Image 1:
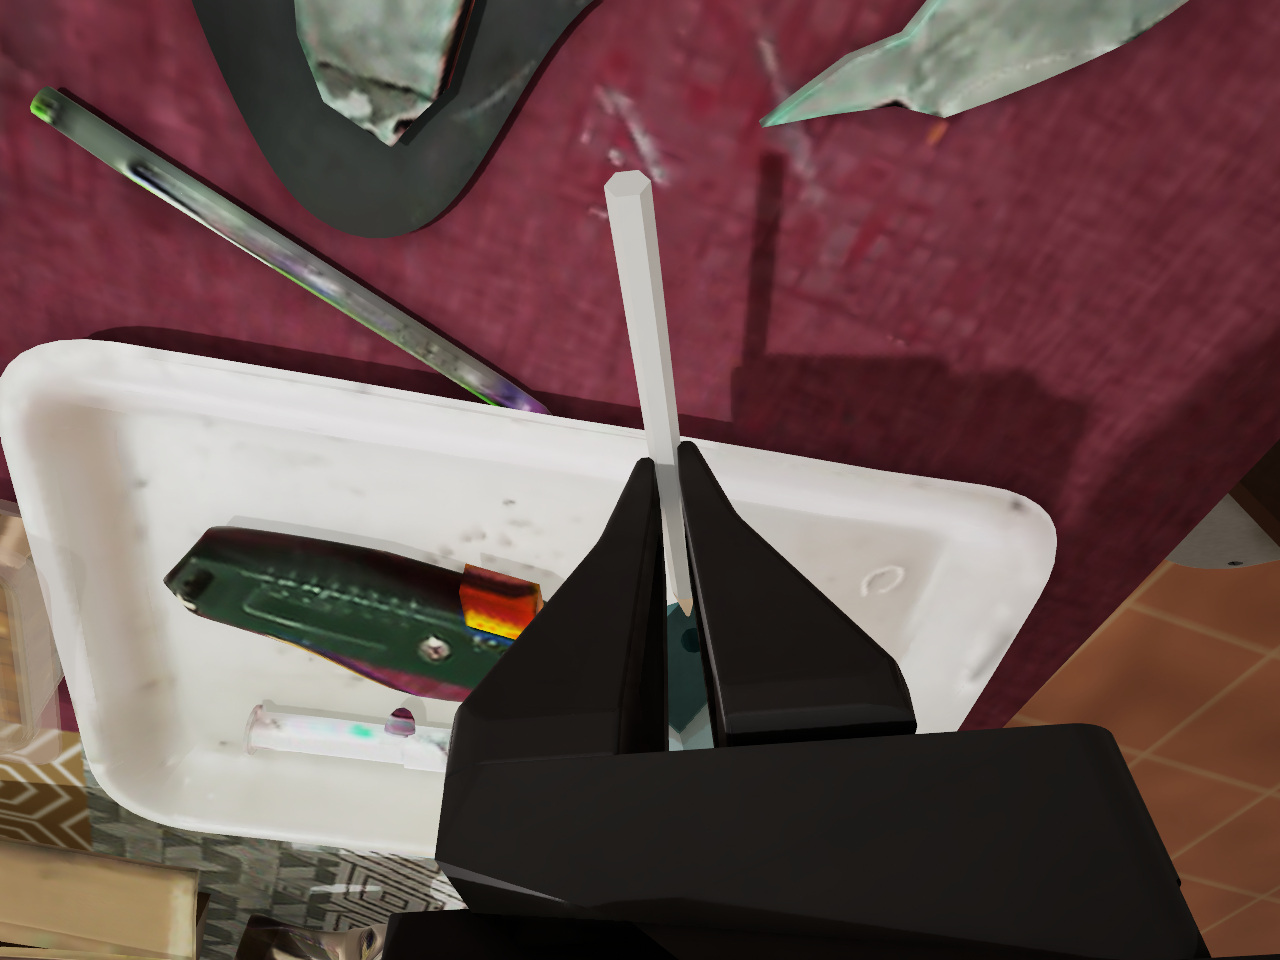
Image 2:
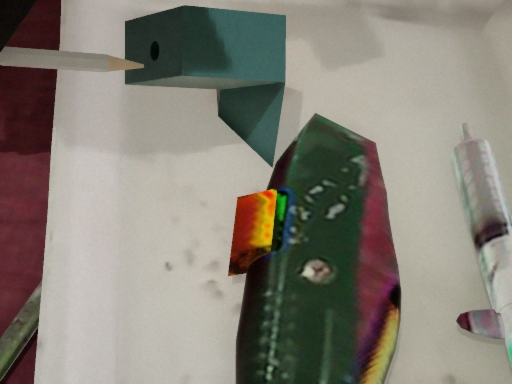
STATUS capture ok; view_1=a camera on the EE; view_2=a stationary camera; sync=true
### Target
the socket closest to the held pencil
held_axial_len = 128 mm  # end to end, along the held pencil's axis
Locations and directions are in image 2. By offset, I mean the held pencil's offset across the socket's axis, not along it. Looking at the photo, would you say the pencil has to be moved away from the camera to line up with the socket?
No
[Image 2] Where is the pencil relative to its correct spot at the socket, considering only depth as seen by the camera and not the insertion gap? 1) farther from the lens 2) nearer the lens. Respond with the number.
1
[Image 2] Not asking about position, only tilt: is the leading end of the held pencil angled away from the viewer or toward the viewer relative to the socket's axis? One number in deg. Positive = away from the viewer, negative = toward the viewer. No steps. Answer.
-1
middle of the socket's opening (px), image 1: [694, 640]
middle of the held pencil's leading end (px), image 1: [687, 614]
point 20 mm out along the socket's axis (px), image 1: [688, 605]
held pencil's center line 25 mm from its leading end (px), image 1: [681, 567]
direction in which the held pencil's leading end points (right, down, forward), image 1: [0.11, 0.57, 0.81]
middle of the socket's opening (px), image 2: [154, 50]
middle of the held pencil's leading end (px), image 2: [143, 66]
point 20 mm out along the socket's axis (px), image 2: [100, 46]
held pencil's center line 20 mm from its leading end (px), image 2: [89, 62]
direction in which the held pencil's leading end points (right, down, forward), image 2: [0.85, 0.00, 0.52]
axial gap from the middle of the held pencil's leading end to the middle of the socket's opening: 2.5 mm
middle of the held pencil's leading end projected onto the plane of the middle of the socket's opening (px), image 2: [150, 66]
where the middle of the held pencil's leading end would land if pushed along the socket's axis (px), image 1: [688, 618]
